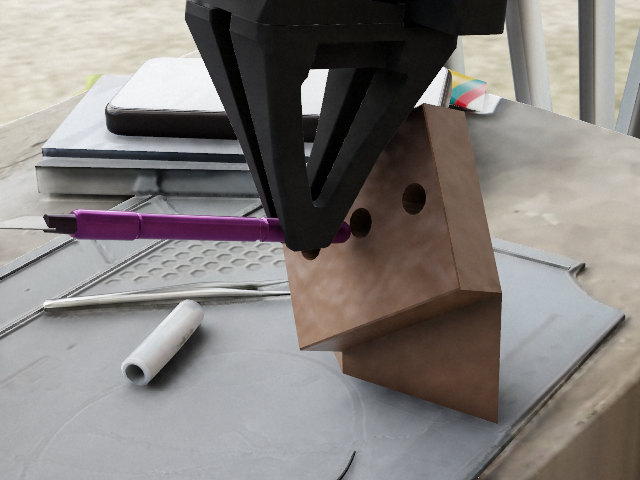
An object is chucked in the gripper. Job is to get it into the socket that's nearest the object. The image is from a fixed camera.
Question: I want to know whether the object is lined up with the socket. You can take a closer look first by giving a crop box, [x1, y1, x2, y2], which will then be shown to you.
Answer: [300, 180, 400, 280]
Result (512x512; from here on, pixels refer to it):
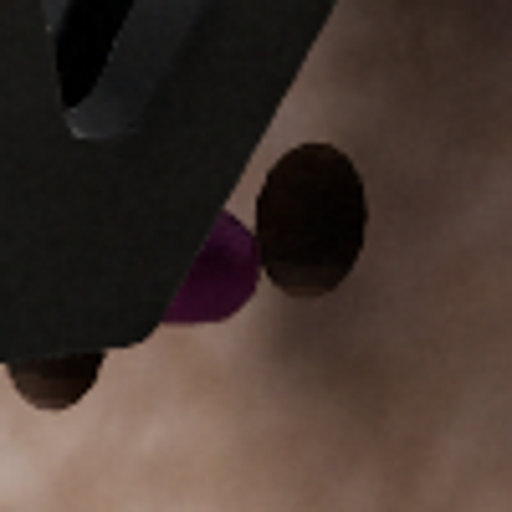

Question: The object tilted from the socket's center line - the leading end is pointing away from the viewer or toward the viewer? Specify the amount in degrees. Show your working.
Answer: If it were straight, the object would be seen about 45° from end-on
It's seen about 54° from end-on
Its back end leans 54 - 45 = 9° away from the viewer, so its leading end points toward the viewer
So: Toward, 9°

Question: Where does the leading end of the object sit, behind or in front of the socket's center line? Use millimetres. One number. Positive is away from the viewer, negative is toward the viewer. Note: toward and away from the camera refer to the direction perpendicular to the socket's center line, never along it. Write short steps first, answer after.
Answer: Leading end at [236, 265], socket at [309, 220]
Gap along the axis ≈ 2.9 mm
Pushed straight in, it lands at [269, 269]
Its miss has a component of 34.8 px away from the viewer
Scale that way ≈ 11.47 px/mm
Offset = 34.8 / 11.47 = 3.0 mm
So: 3.0

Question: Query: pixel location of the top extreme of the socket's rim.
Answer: [319, 141]

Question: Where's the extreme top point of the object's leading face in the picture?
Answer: [239, 208]

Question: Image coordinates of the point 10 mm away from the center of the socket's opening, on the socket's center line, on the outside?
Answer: [195, 206]

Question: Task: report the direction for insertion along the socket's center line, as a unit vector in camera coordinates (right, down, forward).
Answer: [0.72, 0.08, 0.69]

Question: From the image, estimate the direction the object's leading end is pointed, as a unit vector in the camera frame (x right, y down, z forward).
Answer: [0.82, 0.02, 0.57]

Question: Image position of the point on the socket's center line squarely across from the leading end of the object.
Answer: [276, 216]
